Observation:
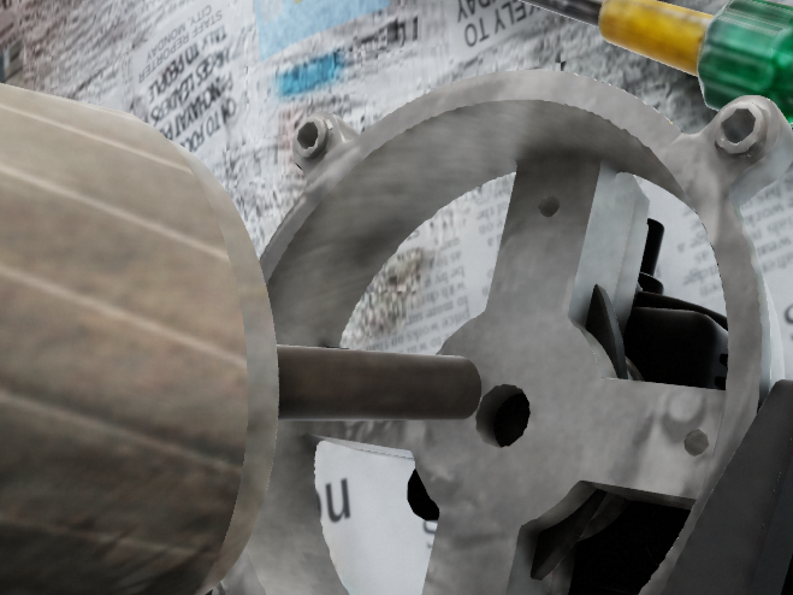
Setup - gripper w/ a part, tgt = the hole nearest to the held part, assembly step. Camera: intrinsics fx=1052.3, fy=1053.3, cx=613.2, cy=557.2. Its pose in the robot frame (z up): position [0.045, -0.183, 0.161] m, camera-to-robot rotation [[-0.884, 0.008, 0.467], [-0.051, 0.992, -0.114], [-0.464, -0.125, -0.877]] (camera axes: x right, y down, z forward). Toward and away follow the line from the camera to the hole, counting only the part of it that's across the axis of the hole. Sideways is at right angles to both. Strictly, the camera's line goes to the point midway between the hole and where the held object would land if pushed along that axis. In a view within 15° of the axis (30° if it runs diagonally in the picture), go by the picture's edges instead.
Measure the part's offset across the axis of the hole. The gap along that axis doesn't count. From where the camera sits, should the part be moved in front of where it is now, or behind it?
in front
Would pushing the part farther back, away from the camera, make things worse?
Yes
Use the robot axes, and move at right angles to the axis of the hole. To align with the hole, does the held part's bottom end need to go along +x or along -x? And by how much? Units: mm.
-x, 1 mm
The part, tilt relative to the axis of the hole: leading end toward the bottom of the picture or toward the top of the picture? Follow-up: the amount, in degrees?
Up, 16°
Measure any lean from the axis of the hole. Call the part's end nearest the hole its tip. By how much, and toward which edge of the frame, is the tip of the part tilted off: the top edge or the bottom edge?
16° toward the top edge
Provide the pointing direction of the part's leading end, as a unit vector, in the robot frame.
[-0.17, -0.22, -0.96]
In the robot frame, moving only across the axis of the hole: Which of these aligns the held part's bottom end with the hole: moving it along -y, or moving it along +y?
+y
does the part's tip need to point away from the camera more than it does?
yes
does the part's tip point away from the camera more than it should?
no
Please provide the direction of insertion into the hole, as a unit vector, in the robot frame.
[0.00, 0.00, -1.00]
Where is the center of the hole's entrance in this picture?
(502, 415)
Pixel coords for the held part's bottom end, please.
(459, 388)
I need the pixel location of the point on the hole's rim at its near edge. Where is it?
(526, 426)
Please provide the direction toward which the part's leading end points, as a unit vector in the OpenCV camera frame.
[0.61, -0.10, 0.78]
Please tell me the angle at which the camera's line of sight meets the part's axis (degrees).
46°
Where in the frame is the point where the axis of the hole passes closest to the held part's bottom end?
(466, 400)
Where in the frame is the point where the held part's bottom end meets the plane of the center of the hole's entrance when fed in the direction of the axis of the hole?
(495, 404)
